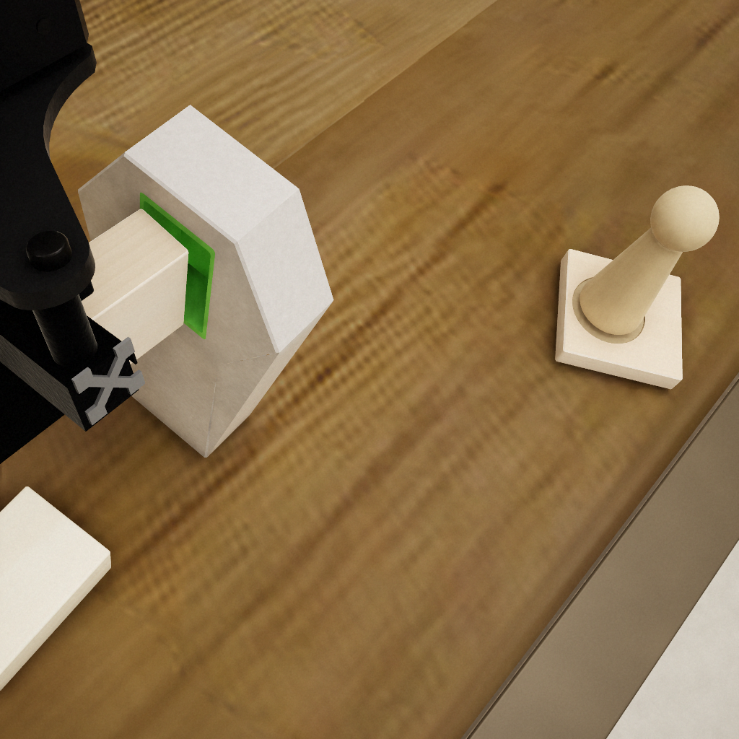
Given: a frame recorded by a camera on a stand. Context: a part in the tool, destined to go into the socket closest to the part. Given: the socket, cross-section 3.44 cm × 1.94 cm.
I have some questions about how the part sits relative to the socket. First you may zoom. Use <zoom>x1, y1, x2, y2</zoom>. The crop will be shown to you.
<zoom>0, 160, 240, 400</zoom>
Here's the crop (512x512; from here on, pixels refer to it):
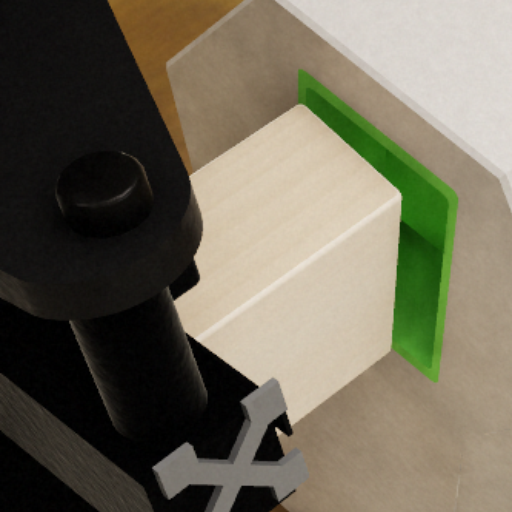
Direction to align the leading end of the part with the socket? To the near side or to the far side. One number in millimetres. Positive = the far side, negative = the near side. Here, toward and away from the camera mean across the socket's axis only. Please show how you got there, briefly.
Leading end at x=350, y=231, socket at x=372, y=236
Gap along the axis ≈ 2.6 mm
Pushed straight in, it lands at x=367, y=217
Its miss has a component of 8.7 px to the near side
Scale that way ≈ 3.94 px/mm
Offset = 8.7 / 3.94 = 2.2 mm
Answer: +2.2
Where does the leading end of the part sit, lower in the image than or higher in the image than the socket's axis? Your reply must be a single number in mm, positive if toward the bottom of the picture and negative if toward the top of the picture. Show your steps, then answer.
Leading end at x=350, y=231, socket at x=372, y=236
Gap along the axis ≈ 2.6 mm
Pushed straight in, it lands at x=367, y=217
Its miss has a component of 17.9 px toward the top of the picture
Scale that way ≈ 9.58 px/mm
Offset = 17.9 / 9.58 = 1.9 mm
Answer: -1.9
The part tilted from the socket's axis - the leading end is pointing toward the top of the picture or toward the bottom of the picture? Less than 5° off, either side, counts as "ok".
ok
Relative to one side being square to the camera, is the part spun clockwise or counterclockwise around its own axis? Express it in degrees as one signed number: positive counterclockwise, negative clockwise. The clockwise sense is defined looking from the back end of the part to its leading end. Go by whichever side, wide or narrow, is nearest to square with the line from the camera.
+26
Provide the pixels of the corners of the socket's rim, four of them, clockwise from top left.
x=306, y=84, x=449, y=198, x=431, y=371, x=306, y=268
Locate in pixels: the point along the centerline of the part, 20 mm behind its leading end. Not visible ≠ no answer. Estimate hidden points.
x=200, y=337
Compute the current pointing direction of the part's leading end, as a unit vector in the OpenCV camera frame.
[0.65, -0.58, 0.48]
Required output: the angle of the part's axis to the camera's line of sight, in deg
67°
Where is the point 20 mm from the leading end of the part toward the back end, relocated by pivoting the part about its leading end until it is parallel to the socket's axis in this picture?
x=210, y=347
